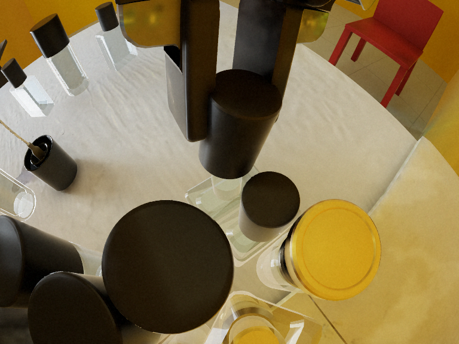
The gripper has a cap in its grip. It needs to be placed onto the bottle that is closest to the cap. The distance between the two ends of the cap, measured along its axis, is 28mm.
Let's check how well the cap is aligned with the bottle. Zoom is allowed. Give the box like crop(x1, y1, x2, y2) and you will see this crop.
crop(160, 70, 340, 250)
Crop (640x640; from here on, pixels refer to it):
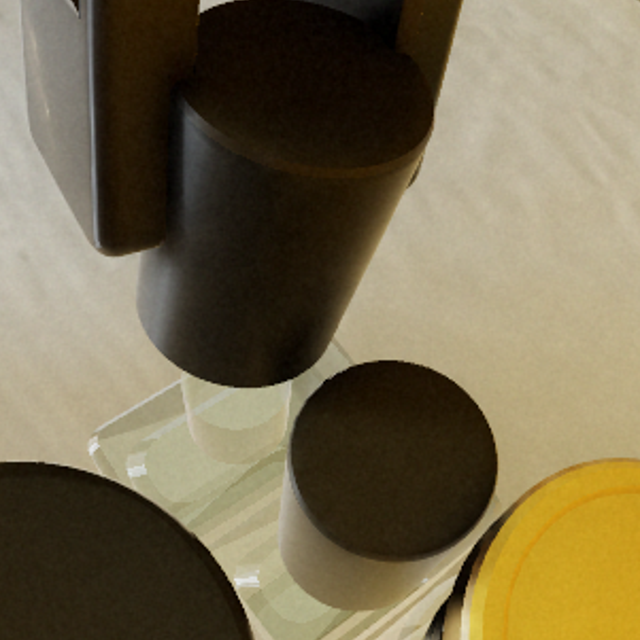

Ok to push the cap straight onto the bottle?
No. Tilt the cap's top 11 degrees left and 4 degrees to the near side, pivoting on its leading end. Then push it straight on.

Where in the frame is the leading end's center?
(237, 299)

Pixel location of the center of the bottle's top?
(236, 378)

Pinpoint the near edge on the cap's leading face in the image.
(241, 388)

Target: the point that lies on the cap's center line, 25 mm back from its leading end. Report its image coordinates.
(298, 97)

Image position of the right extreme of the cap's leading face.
(335, 307)

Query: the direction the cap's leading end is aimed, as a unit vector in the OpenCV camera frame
[-0.18, 0.51, 0.84]

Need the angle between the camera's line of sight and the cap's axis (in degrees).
37 degrees

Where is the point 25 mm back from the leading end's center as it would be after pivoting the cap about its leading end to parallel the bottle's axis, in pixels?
(233, 110)

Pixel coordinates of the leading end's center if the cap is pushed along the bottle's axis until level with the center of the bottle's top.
(239, 377)
